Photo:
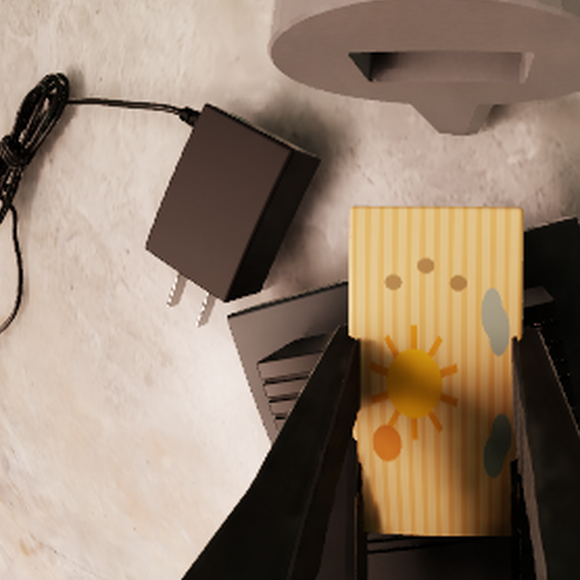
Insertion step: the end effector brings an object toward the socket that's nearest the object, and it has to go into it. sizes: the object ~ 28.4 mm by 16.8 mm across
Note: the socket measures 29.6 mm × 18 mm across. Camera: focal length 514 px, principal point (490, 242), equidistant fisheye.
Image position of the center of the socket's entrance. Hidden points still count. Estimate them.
(443, 67)
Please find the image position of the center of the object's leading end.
(439, 209)
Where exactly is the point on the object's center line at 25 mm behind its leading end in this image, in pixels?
(437, 350)
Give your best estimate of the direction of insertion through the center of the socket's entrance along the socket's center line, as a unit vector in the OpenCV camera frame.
[0.02, -1.00, -0.04]
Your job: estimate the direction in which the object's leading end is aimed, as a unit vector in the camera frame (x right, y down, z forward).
[0.01, -1.00, 0.02]
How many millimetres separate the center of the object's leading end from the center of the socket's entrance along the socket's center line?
24 mm
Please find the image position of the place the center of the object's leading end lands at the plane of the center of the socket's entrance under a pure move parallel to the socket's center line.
(442, 75)
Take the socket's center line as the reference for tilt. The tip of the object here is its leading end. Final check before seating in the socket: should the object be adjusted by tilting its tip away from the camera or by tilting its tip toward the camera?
It should be adjusted by tilting its tip 3° toward the camera.
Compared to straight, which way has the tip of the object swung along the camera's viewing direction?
Away from the camera
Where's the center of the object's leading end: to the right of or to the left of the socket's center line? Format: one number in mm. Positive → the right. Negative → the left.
0
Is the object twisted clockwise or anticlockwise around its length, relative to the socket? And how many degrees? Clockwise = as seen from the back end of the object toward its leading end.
clockwise, 1 degree
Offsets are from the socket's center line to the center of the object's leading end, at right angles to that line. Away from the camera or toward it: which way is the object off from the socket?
away
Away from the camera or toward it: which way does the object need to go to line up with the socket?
toward
